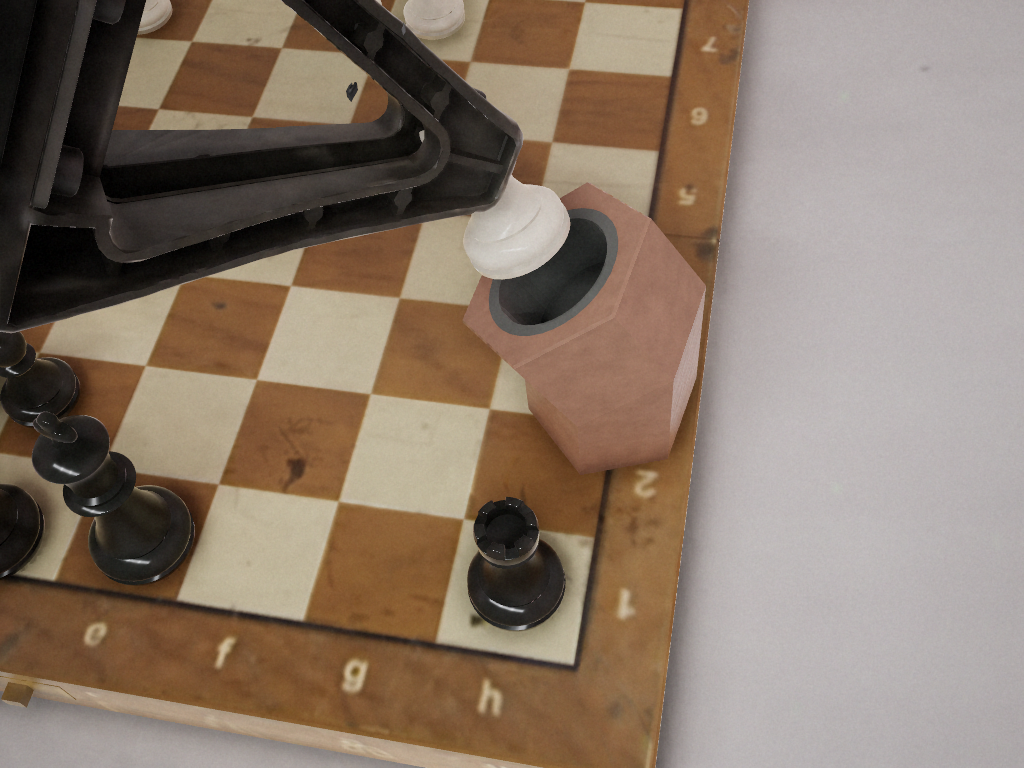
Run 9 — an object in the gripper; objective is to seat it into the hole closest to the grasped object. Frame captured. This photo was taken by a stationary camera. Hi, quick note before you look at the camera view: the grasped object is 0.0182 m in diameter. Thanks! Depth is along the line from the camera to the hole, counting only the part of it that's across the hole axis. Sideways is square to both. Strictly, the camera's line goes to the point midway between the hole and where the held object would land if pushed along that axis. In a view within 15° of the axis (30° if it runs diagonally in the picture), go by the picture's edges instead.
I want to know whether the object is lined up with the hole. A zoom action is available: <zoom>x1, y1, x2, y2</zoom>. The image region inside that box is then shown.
<zoom>470, 210, 700, 440</zoom>
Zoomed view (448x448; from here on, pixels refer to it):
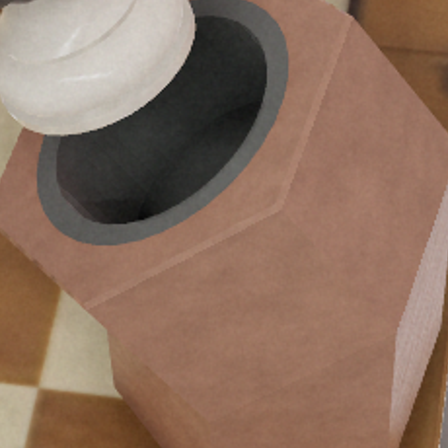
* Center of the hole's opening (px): (158, 118)
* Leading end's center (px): (101, 61)
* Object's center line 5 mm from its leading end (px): (76, 20)
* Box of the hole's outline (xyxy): [56, 16, 266, 223]
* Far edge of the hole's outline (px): (107, 64)
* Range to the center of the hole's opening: 20.3 cm
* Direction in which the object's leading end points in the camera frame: [0.42, 0.62, 0.66]
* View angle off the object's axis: 54 degrees
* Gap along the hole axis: 11.7 mm
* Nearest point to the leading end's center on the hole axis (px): (85, 42)
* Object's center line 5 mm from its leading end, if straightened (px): (68, 26)
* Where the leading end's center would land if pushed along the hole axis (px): (174, 137)
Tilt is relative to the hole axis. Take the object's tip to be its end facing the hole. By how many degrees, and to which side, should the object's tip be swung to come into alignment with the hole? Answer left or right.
11 degrees, right
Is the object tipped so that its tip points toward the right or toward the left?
Its tip points toward the left.
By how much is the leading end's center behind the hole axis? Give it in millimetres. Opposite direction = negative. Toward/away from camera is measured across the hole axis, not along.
-3.7
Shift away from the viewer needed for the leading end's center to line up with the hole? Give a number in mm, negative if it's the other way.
+3.7
